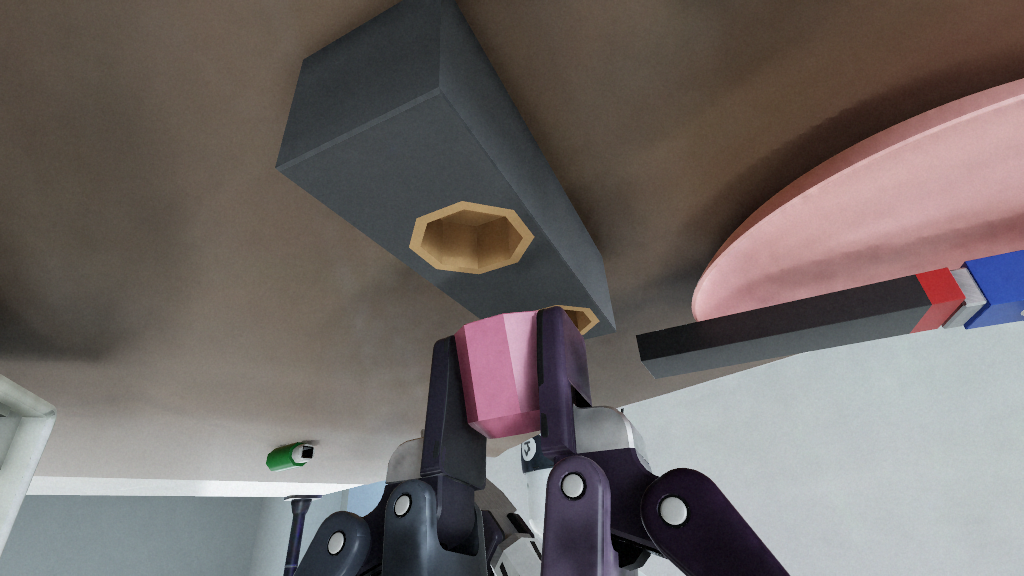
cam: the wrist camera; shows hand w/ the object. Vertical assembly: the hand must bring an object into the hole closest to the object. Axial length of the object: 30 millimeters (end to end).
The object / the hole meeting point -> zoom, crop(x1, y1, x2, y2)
crop(310, 140, 630, 460)
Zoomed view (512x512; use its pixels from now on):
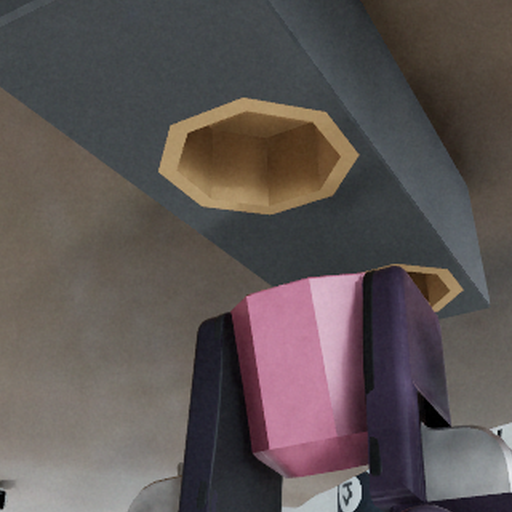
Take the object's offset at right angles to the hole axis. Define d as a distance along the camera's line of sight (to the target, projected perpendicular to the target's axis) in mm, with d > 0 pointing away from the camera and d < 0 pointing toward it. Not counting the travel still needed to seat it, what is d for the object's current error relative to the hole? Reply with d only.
4.1
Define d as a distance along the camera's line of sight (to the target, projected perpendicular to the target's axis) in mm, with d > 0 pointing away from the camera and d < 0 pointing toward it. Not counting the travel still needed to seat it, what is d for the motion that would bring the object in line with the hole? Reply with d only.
-4.1
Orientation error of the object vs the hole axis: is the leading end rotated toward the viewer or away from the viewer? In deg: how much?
Toward, 13 degrees
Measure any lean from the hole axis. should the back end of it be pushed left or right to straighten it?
left
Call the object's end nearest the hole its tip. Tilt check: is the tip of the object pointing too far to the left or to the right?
left
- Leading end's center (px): (312, 295)
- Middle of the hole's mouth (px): (258, 163)
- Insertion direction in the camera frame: [-0.06, -0.87, 0.48]
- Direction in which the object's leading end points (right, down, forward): [-0.18, -0.95, 0.28]
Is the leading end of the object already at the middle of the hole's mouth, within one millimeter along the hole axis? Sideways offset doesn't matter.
No
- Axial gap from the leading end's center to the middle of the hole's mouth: 26.5 mm
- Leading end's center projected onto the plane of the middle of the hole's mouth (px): (304, 173)
